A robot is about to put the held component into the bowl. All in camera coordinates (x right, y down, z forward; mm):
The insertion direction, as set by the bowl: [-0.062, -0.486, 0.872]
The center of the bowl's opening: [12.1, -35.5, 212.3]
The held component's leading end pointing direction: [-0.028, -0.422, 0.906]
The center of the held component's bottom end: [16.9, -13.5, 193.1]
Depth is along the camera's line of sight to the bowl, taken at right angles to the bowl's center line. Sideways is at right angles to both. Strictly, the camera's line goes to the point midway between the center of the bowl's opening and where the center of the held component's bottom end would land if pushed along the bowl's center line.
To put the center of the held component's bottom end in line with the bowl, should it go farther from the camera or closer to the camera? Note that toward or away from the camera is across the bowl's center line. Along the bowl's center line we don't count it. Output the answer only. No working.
Closer

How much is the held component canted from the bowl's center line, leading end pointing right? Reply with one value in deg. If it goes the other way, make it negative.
1

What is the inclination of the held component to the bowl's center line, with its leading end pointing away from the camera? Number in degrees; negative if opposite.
5
